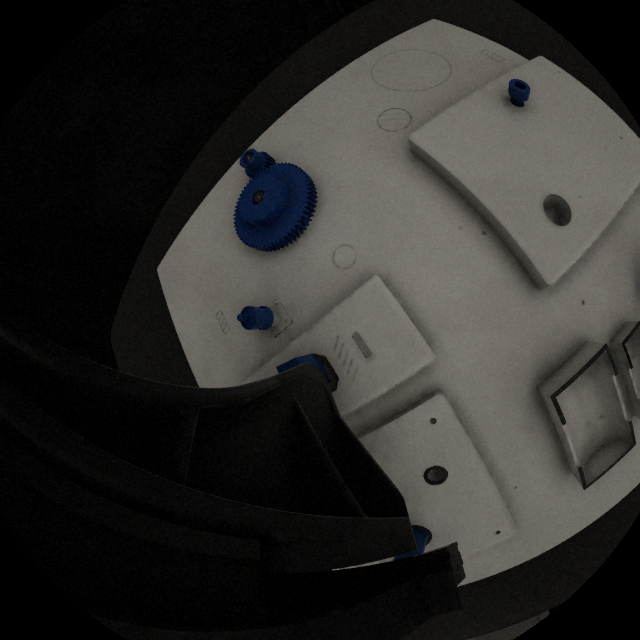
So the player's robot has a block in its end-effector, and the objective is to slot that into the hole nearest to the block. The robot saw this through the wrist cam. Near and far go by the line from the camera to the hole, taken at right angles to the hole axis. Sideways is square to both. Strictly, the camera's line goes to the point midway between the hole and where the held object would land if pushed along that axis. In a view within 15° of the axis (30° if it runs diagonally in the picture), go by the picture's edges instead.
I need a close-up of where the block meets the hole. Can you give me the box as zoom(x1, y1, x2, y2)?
zoom(270, 330, 370, 430)
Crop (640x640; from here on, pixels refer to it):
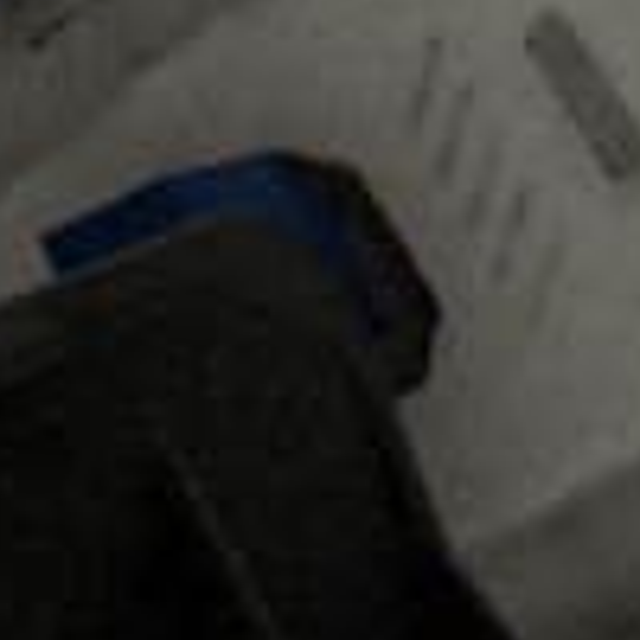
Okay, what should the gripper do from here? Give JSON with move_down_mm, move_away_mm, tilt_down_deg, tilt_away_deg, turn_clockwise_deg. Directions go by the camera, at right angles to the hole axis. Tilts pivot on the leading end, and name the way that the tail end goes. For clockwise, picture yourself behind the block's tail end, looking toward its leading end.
{"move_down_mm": 0.6, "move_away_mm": -0.1, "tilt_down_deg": -1, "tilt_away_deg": 1, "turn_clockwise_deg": 0}
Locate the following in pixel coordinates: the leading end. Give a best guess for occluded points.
(319, 278)
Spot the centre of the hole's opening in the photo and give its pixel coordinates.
(330, 282)
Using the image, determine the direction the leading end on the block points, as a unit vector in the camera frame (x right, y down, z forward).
[0.42, 0.01, 0.91]
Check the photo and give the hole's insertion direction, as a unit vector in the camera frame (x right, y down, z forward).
[0.44, 0.01, 0.90]
